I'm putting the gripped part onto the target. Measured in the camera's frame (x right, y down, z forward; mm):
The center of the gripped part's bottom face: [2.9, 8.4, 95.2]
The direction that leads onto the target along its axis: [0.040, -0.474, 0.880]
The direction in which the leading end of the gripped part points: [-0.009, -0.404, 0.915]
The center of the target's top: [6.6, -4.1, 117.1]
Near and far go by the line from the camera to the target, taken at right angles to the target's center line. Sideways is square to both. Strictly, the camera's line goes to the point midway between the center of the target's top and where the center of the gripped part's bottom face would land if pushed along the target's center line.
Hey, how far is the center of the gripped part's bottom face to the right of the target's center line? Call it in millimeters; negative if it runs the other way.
-2.7
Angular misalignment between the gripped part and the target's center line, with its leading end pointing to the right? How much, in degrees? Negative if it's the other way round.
-3
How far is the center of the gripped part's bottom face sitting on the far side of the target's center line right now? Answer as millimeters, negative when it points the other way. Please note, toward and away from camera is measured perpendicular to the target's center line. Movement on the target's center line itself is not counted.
0.6
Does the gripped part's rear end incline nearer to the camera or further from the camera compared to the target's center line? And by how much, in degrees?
Nearer, 4 deg
